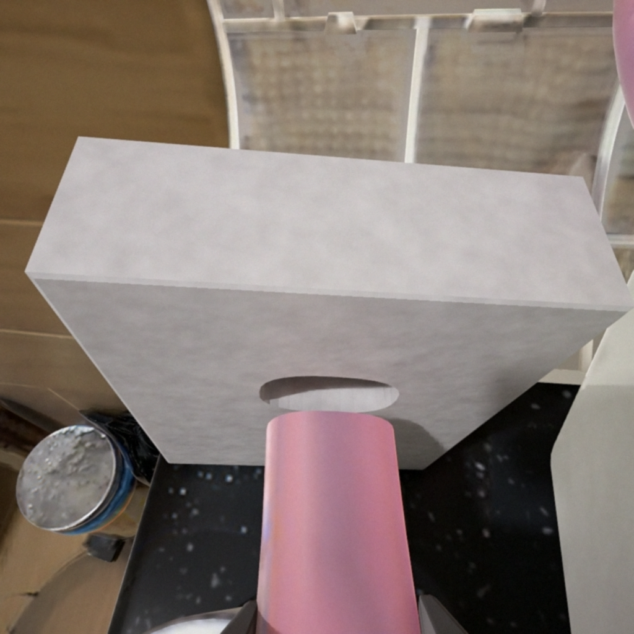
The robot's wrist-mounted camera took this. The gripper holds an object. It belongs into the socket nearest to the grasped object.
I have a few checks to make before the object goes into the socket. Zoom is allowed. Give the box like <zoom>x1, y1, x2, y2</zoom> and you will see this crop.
<zoom>150, 290, 490, 630</zoom>
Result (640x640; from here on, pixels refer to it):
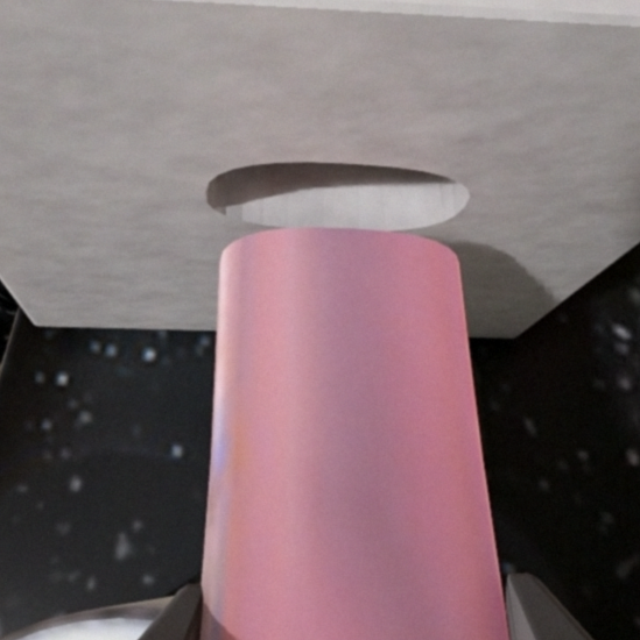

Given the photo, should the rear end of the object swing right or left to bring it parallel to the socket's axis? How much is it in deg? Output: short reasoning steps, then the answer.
Leading end at (339, 268)
30 mm back along its center line: (347, 491)
If it were straight, that would be at (341, 499)
The difference has a component of 5.5 px right
At about 8.0 px/mm, that's 5.5 / 8.0 = 0.7 mm
Its rear end leans asin(0.7 / 30) = 1° that way, so its leading end points left
Answer: 1° left

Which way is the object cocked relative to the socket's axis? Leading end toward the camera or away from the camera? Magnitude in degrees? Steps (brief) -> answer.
If it were straight, the object would be seen about 73° from end-on
It's seen about 62° from end-on
Its rear end leans 73 - 62 = 11° toward the camera, so its leading end points away from the camera
Answer: 11° away
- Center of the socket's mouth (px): (337, 200)
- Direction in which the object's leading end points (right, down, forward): [-0.01, -0.74, 0.67]
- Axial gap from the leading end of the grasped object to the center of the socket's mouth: 10.3 mm
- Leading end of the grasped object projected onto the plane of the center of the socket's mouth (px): (338, 201)
